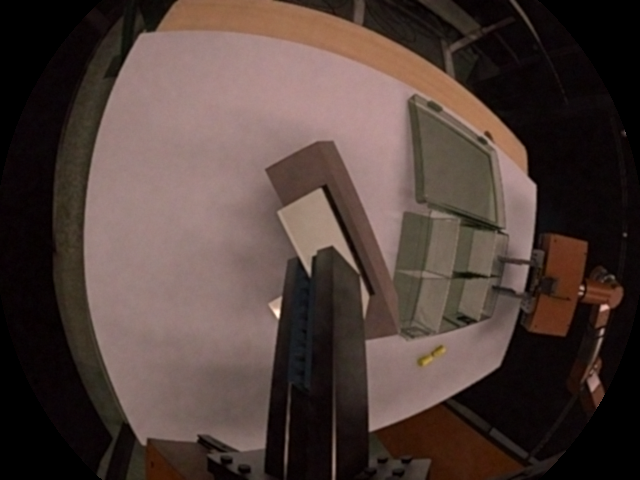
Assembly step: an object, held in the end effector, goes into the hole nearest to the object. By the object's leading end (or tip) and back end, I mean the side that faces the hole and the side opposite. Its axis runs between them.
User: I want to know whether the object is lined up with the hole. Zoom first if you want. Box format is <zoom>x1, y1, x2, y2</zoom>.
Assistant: <zoom>220, 150, 420, 350</zoom>
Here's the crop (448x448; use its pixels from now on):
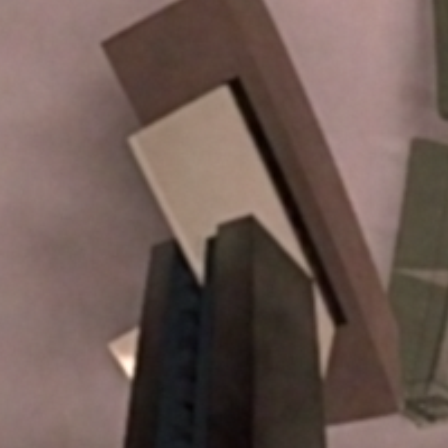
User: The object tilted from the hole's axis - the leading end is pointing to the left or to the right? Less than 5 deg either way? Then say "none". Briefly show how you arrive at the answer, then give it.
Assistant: Leading end at [284, 217]
10 mm back along its center line: [274, 239]
If it were straight, that would be at [277, 240]
The difference has a component of 2.9 px to the left
At about 5.08 px/mm, that's 2.9 / 5.08 = 0.6 mm
Its back end leans asin(0.6 / 10) = 3° that way, so its leading end points to the right
Final answer: none
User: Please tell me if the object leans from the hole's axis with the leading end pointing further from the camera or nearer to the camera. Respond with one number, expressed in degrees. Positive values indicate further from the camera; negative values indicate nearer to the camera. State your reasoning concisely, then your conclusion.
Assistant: If it were straight, the object would be seen about 28° from end-on
It's seen about 28° from end-on
Its back end leans 28 - 28 = 0°
Final answer: 0
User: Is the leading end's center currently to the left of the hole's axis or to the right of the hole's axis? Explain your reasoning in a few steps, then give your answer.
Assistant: Leading end at [284, 217], hole at [292, 215]
Gap along the axis ≈ 3.3 mm
Pushed straight in, it lands at [286, 210]
Its miss has a component of 7.4 px to the left
Scale that way ≈ 4.54 px/mm
Offset = 7.4 / 4.54 = 1.6 mm
Final answer: Left
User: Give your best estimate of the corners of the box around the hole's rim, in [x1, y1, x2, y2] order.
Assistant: [221, 75, 349, 328]
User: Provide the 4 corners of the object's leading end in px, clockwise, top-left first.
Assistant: [221, 86], [226, 84], [334, 328], [330, 328]
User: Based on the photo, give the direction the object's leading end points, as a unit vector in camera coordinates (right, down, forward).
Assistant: [0.30, -0.40, 0.87]
